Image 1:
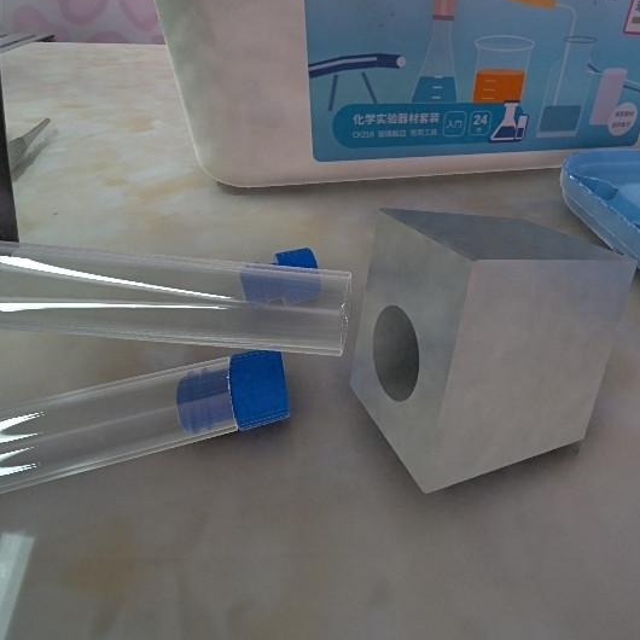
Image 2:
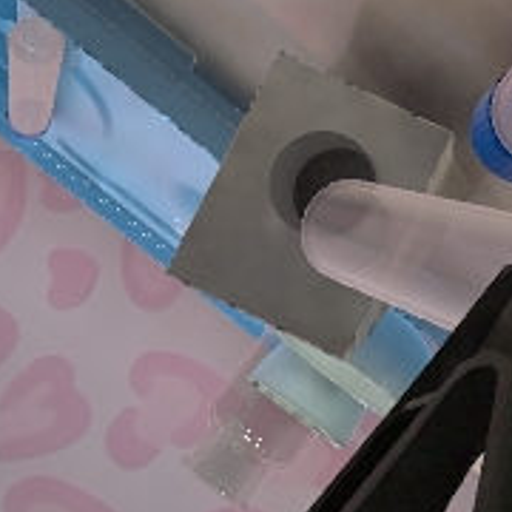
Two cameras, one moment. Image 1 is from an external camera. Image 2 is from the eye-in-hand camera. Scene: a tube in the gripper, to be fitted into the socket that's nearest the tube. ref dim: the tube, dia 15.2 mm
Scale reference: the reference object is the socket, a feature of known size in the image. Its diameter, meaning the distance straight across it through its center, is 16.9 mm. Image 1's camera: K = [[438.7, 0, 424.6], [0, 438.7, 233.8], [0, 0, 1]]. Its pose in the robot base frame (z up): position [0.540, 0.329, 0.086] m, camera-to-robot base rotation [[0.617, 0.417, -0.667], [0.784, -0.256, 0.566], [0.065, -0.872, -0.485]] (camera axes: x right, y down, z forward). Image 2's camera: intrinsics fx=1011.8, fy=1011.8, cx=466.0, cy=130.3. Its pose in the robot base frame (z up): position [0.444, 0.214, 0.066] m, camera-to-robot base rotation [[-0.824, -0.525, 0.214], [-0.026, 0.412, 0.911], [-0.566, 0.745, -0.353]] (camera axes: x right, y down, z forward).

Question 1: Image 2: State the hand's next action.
Tilt the tube's back end 27° to the left and 8° toward the top of the picture, pivoting on its leading end. Shift the tube 4.9 mm to the left and 7.4 mm toward the top of the picture. Then push it straight in.
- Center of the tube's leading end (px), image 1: [346, 313]
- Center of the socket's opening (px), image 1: [393, 352]
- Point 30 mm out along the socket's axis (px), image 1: [210, 376]
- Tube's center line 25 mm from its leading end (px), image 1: [205, 301]
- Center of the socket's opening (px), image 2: [322, 183]
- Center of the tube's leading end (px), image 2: [349, 230]
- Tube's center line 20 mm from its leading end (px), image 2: [404, 247]
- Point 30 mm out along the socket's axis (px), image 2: [293, 166]
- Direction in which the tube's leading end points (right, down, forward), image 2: [-0.47, -0.03, 0.88]
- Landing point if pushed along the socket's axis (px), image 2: [353, 231]
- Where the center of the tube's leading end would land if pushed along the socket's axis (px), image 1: [379, 311]
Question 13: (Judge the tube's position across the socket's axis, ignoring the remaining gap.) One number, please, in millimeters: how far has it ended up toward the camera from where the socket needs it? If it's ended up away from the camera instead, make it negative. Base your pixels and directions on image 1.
-4.4 mm
